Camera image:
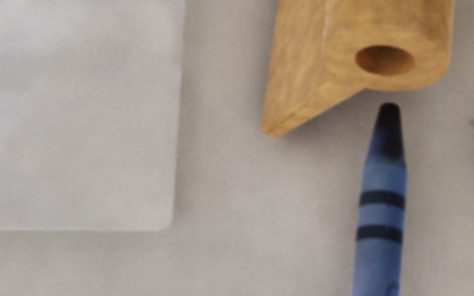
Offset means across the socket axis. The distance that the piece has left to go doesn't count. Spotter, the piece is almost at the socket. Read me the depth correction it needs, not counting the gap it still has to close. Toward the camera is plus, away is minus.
+8.2 mm

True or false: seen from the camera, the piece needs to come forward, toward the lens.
True

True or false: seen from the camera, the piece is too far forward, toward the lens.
False

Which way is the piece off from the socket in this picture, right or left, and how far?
Right, 1.5 mm

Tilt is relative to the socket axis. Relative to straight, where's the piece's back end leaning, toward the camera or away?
It's leaning away from the camera.

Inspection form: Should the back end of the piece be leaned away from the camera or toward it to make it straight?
The back end should be leaned 3° toward the camera.
